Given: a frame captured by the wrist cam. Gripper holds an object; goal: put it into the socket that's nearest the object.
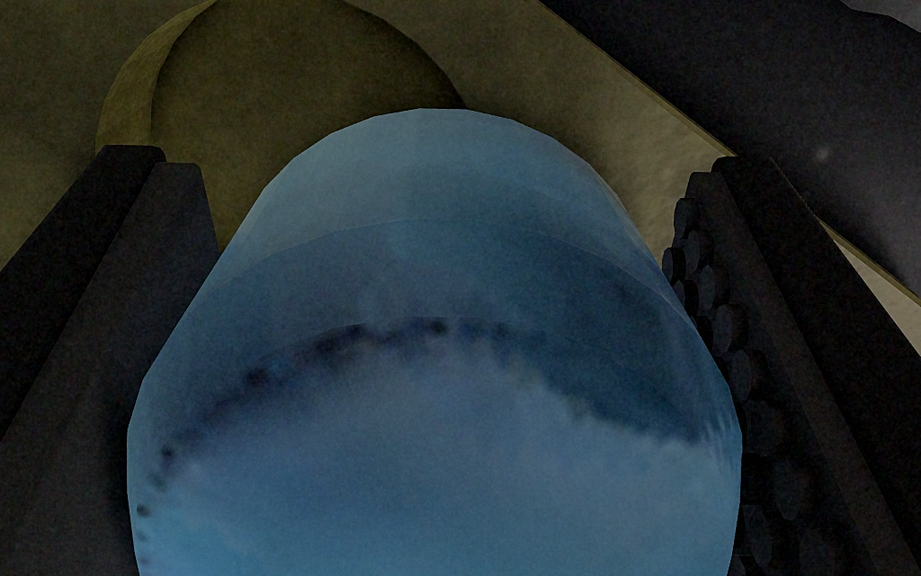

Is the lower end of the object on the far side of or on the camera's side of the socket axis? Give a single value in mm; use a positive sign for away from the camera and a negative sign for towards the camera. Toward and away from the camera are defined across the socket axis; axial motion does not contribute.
+2.7

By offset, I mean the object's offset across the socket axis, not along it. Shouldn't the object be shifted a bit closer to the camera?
Yes

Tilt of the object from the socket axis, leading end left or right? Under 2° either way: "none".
none

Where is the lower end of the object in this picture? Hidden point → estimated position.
[439, 318]

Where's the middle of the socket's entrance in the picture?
[294, 196]

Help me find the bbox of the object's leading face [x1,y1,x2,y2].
[227, 109, 648, 483]

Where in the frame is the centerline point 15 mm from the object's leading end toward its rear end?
[438, 415]

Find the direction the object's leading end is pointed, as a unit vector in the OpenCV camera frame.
[-0.02, -0.44, 0.90]

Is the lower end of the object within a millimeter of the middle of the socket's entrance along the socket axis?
no

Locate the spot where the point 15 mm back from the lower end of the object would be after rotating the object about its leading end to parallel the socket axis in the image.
[440, 416]

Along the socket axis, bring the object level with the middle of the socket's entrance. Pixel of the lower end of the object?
[439, 253]

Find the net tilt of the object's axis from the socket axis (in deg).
0.6
